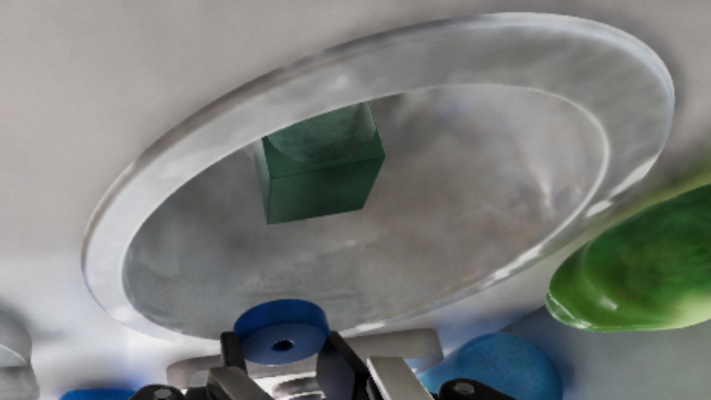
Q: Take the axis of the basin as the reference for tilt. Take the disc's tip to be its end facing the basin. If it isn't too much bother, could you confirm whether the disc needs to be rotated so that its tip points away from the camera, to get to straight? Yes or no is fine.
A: No
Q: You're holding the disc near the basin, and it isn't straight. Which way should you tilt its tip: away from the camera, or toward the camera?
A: toward
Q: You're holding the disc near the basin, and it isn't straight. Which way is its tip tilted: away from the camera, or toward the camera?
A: away
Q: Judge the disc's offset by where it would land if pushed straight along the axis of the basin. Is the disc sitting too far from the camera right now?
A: Yes
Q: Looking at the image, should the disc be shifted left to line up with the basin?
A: No
